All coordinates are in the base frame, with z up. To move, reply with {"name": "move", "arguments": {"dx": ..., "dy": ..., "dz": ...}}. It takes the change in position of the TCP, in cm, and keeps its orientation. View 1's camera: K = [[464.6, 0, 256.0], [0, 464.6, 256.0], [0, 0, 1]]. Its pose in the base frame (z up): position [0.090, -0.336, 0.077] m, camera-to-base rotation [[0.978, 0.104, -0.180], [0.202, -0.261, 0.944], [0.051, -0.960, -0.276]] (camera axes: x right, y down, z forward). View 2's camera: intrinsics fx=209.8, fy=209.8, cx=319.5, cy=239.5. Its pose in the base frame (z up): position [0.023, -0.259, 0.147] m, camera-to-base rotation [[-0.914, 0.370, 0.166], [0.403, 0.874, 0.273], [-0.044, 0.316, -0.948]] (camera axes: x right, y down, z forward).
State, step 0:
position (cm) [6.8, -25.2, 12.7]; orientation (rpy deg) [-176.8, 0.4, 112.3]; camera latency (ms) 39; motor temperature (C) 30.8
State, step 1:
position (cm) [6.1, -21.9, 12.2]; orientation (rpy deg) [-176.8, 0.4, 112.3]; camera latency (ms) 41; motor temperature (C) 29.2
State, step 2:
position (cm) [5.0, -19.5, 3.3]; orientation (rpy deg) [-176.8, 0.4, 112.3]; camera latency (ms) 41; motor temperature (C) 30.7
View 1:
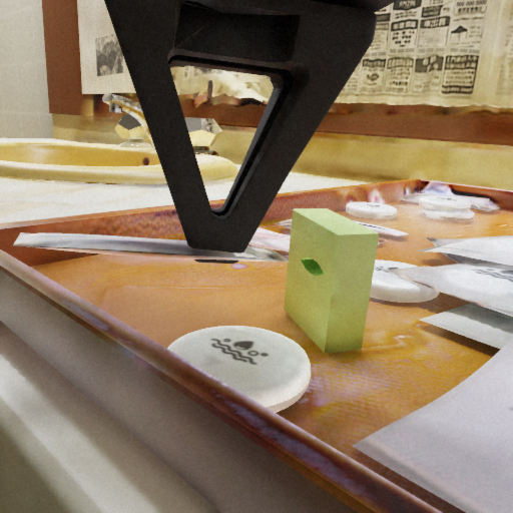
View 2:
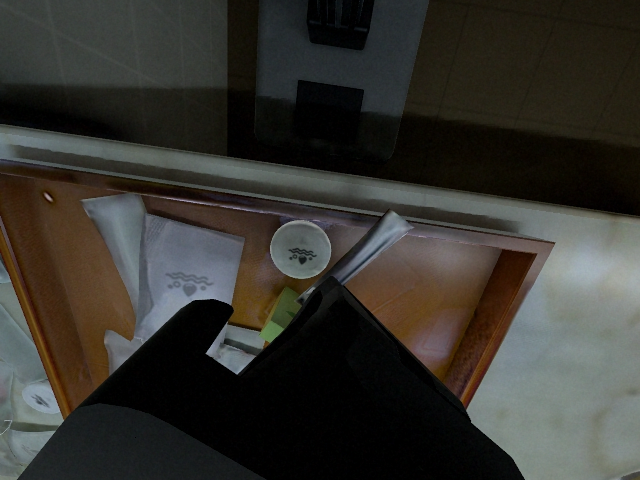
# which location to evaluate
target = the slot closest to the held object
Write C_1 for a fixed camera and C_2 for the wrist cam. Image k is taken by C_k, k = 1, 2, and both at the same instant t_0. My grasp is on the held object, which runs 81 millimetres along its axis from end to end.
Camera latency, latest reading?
41 ms
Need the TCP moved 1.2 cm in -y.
{"name": "move", "arguments": {"dx": 0.0, "dy": -1.2, "dz": 0.0}}
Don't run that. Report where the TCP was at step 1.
[6.1, -21.9, 12.2]
